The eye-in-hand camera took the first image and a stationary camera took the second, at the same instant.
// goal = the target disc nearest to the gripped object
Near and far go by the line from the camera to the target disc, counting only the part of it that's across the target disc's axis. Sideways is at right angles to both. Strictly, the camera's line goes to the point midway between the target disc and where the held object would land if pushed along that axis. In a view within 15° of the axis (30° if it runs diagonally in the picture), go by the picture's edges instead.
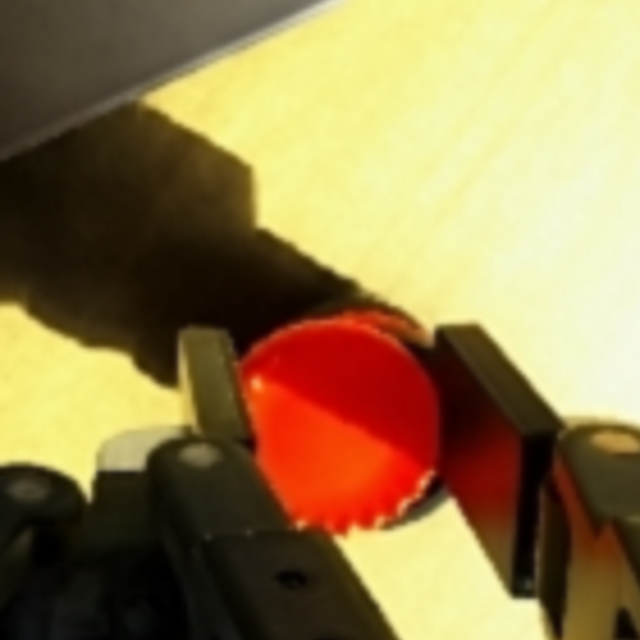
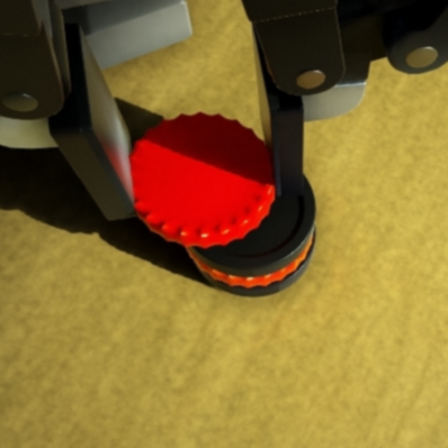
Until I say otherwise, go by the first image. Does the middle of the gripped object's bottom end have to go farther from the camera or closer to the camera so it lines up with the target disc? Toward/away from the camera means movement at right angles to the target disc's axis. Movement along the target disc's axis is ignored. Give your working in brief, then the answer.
The first image: leading end at x=324, y=420, target disc at x=377, y=438
The second image: leading end at x=204, y=186, target disc at x=247, y=205
Let g be the gap along the axis, d the offset away from the first image's camera, and s the offset to the right in the first image
s ≈ -5.7 mm
In the first image it looks -5.7 mm out along the axis: 0.5 g + 0.86 d + 0.03 s = -5.7
In the second image it looks 4.9 mm out along the axis: 0.43 g - 0.79 d + 0.44 s = 4.9
Solving: g = 2.6 mm, d = -8.0 mm
Final answer: Farther
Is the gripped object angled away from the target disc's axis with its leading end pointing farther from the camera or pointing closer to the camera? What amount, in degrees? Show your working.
If it were straight, the gripped object would be seen about 28° from end-on
It's seen about 24° from end-on
Its tail end leans 28 - 24 = 4° closer to the camera, so its leading end points farther from the camera
Final answer: Farther, 4°
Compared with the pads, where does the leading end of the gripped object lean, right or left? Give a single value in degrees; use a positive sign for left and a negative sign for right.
0
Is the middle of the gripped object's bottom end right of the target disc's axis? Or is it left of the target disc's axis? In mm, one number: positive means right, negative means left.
-5.7
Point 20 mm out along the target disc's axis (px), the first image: x=414, y=506
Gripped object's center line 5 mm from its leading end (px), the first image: x=330, y=434
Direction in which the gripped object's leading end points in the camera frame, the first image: [-0.01, -0.21, 0.98]
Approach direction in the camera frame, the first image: [-0.03, -0.27, 0.96]
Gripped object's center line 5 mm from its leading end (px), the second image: x=201, y=174
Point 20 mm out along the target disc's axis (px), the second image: x=242, y=162
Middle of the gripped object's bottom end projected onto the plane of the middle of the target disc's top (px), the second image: x=206, y=191
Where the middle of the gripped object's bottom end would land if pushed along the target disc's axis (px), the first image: x=320, y=412
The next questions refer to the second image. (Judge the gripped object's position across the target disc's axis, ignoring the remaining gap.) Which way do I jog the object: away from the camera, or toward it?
toward
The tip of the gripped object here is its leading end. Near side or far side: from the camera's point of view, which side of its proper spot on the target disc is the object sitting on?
Far side
